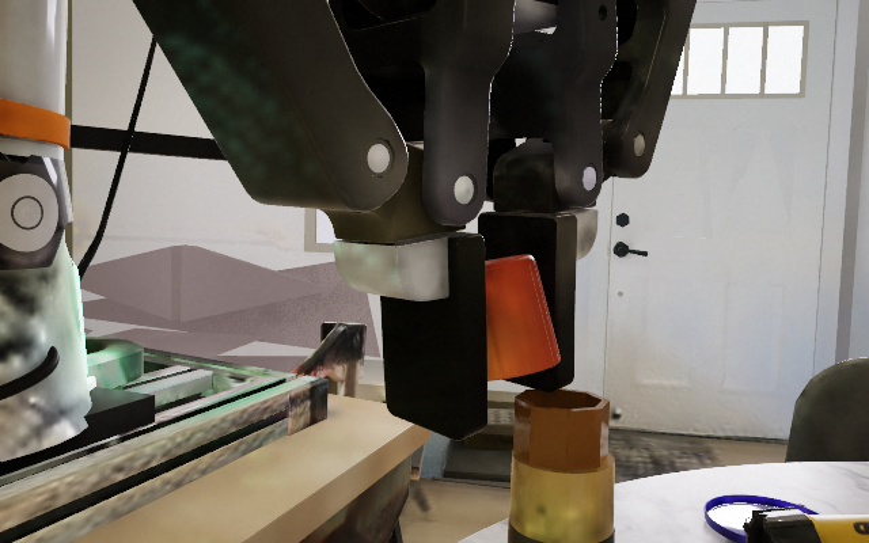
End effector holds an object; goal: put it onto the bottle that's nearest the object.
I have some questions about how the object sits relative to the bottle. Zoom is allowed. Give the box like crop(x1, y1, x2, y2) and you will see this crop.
crop(320, 123, 740, 543)
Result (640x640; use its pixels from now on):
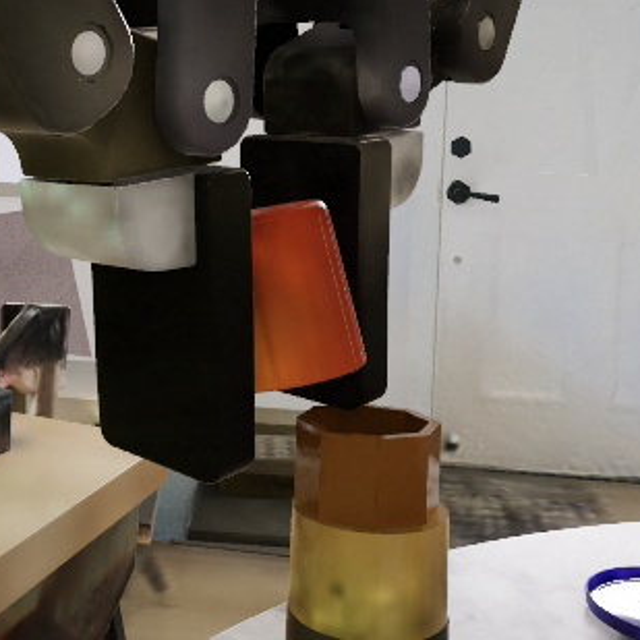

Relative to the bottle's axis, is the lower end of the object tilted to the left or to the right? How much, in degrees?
11° right

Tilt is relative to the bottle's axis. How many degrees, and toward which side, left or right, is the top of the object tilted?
11 degrees, left

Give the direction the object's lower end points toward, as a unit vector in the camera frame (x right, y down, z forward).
[0.17, 0.99, 0.02]

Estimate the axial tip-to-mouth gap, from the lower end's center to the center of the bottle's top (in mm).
6.4

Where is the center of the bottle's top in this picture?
(367, 419)

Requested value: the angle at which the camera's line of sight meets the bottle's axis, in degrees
76

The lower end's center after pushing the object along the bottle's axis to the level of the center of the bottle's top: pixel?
(275, 422)

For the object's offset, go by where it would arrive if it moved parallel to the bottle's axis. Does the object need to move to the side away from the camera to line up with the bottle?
Yes

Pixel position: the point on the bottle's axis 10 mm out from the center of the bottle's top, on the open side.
(370, 345)

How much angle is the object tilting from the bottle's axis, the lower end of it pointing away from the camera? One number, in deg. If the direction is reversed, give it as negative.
-1

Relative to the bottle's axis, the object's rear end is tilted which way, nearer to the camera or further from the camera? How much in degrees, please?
1° further
